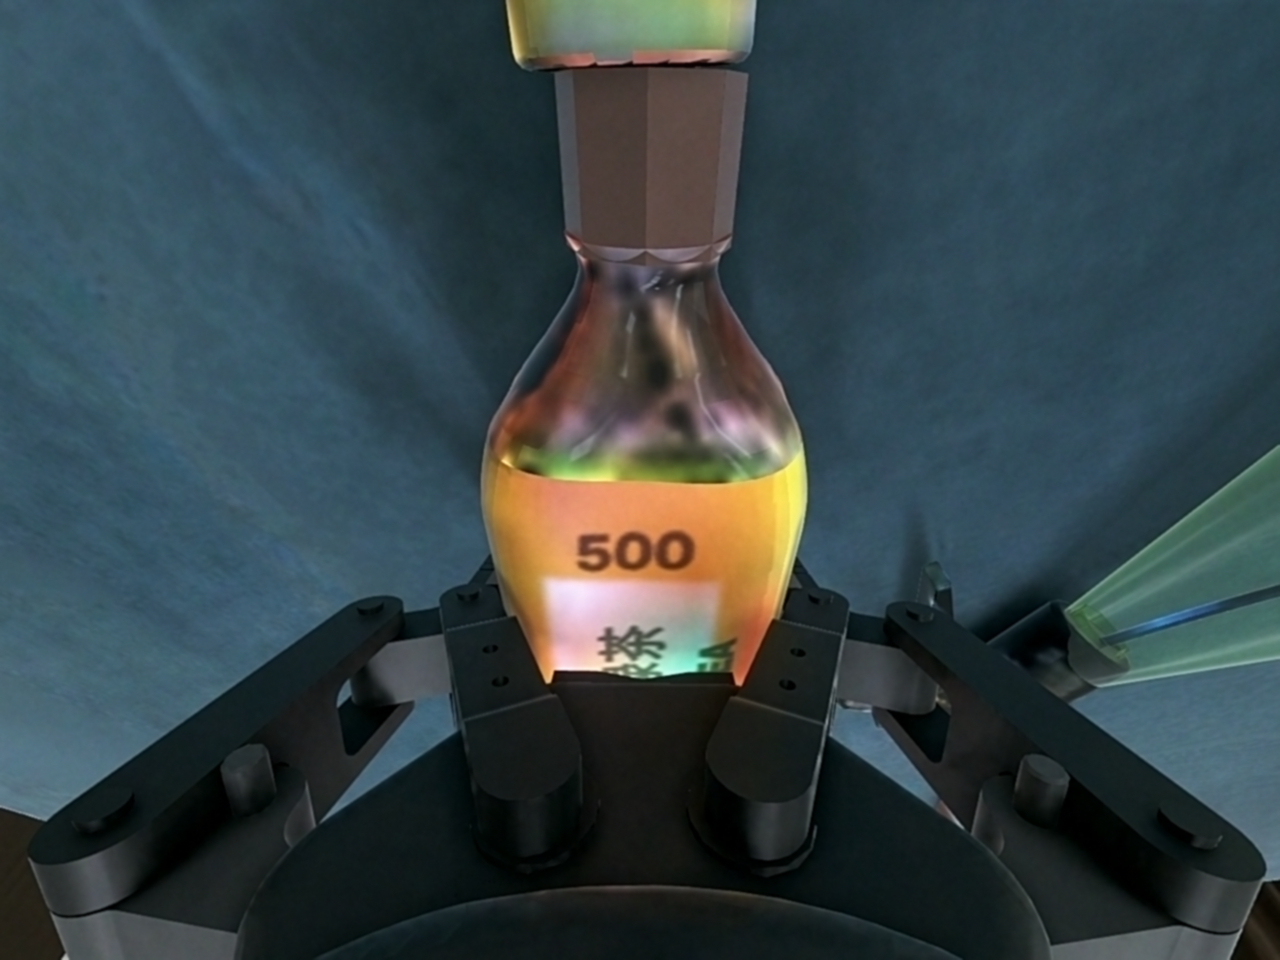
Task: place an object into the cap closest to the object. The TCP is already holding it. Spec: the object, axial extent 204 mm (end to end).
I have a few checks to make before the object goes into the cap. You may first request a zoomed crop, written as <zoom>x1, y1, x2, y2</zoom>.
<zoom>110, 0, 830, 720</zoom>
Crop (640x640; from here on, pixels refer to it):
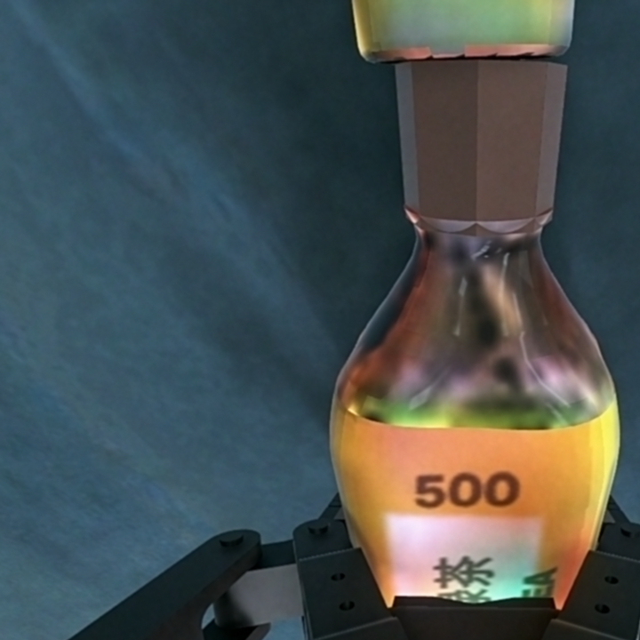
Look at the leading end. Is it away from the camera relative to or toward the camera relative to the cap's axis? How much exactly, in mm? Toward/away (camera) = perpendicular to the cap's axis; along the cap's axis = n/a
Unclear from this view: somewhere between 15 mm toward and 3 mm away. A closer look or another angle would help.
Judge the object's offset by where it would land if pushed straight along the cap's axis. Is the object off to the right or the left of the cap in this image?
The right
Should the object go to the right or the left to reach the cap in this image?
The left
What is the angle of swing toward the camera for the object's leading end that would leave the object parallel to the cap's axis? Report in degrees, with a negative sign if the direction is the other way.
1
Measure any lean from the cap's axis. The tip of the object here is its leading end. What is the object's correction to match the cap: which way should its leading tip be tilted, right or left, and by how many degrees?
Left, 2 degrees
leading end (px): (480, 64)
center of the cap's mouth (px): (465, 59)
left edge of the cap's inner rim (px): (374, 62)
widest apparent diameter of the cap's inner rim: 182 px
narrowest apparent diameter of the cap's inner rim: 7 px
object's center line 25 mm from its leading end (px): (478, 229)
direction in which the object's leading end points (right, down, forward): [0.01, -0.81, -0.59]
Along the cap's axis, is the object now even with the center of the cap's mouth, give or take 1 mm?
yes
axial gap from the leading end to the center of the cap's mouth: 1 mm
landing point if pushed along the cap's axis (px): (480, 59)
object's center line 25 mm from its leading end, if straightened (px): (482, 228)
